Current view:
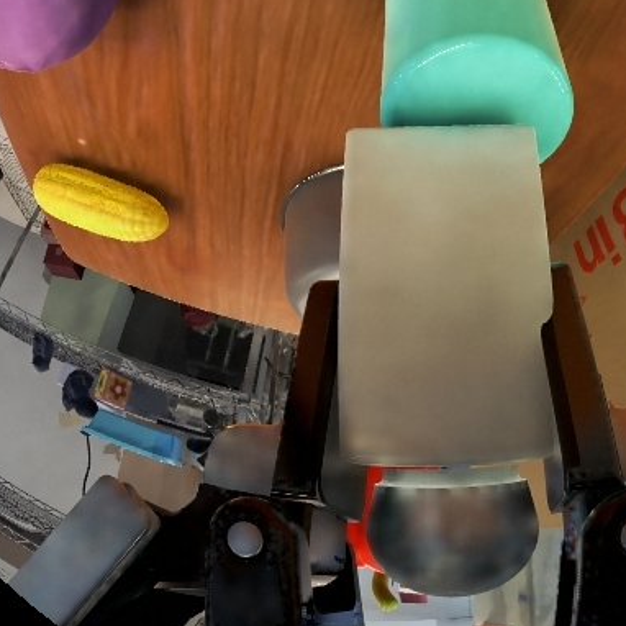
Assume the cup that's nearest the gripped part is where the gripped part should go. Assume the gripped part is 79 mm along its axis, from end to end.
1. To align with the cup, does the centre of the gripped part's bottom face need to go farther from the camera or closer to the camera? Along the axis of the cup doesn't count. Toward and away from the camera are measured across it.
closer
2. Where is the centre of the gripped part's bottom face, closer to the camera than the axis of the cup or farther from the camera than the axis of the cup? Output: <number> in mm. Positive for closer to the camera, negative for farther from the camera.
-13.4
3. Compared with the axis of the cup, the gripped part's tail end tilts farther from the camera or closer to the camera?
farther
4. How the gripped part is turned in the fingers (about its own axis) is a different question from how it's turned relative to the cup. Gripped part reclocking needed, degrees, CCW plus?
+6°
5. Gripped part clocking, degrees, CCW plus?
-6°
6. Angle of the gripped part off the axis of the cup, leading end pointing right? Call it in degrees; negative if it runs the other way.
-1
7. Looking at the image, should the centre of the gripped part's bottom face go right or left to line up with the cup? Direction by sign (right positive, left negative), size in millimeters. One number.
8.3
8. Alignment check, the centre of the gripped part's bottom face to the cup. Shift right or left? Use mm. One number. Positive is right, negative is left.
8.3
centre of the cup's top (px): (479, 125)
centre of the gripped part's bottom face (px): (441, 181)
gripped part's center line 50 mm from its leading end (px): (449, 427)
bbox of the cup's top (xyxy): [381, 40, 574, 188]
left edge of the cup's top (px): (381, 130)
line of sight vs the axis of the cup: 42 degrees
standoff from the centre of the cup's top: 2.4 mm
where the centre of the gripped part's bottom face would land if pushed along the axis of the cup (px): (441, 173)
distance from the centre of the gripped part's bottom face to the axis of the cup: 15.8 mm
